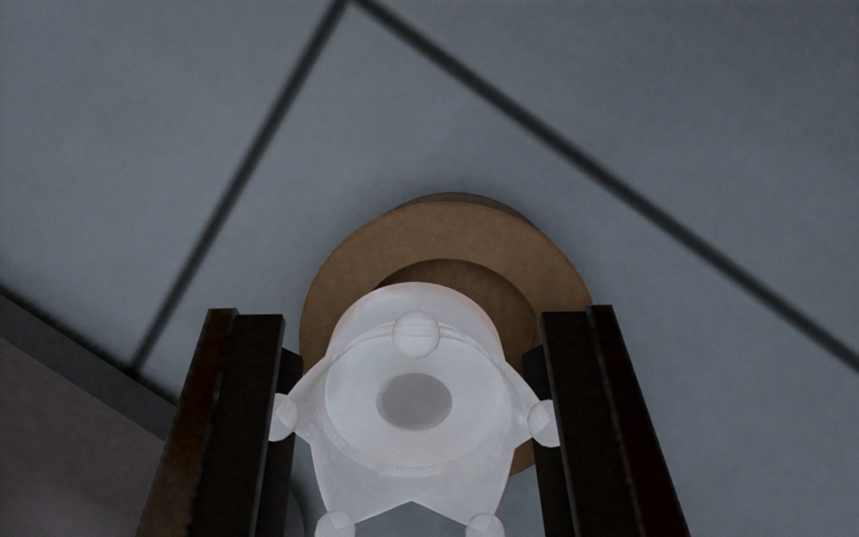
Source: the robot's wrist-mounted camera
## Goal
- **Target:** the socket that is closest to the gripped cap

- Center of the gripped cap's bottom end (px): (415, 359)
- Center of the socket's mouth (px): (445, 353)
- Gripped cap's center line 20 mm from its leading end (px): (413, 420)
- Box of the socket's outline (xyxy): [350, 258, 543, 441]
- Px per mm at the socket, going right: 4.3
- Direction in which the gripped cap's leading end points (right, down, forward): [-0.01, -0.40, 0.92]
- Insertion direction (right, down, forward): [0.08, -0.20, 0.98]
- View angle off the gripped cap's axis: 34°
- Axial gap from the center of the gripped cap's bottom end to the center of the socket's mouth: 5 mm
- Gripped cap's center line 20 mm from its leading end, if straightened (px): (403, 401)
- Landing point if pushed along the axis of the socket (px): (418, 351)

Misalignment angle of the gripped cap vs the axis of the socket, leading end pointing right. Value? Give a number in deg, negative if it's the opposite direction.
-7

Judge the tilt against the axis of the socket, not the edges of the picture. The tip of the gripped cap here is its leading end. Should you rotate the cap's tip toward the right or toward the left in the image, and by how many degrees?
Toward the right, 7°

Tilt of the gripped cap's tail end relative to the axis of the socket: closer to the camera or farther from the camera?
Farther

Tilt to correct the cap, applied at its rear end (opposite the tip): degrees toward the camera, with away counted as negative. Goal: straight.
11°

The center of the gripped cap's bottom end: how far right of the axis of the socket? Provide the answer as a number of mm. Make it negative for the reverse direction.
-6

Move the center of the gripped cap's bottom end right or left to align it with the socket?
Right
